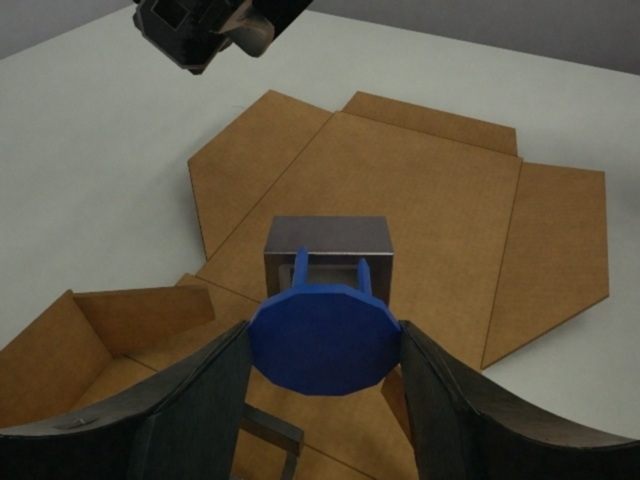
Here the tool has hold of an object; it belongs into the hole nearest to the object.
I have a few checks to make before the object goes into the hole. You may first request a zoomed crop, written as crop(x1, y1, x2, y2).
crop(220, 160, 440, 380)
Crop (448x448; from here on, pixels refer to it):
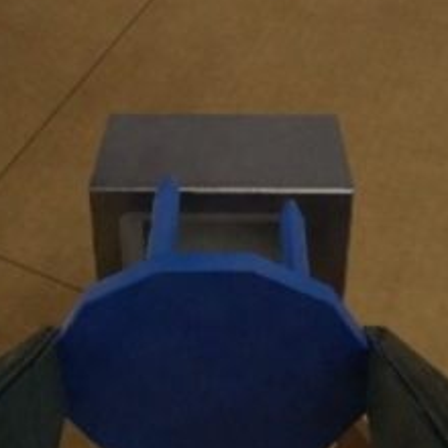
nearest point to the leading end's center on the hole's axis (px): (210, 294)

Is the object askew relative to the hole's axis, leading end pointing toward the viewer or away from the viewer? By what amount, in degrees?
toward, 6°

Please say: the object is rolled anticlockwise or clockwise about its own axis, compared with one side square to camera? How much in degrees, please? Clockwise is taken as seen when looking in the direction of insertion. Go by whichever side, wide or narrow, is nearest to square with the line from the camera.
clockwise, 12°
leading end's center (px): (215, 237)
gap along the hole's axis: 2.6 mm

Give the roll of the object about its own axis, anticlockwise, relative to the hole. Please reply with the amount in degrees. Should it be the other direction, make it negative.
-14
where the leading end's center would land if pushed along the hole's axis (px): (215, 229)

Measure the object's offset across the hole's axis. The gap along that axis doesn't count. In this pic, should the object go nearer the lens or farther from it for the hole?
Farther

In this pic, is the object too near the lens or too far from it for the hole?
Too near
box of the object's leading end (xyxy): [137, 171, 298, 296]
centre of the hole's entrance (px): (210, 286)

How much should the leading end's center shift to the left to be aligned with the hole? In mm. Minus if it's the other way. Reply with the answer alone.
0.6
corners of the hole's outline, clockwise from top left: (128, 219), (292, 221), (286, 347), (136, 345)
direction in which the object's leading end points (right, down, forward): [0.03, -0.58, 0.81]
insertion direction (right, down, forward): [0.03, -0.49, 0.87]
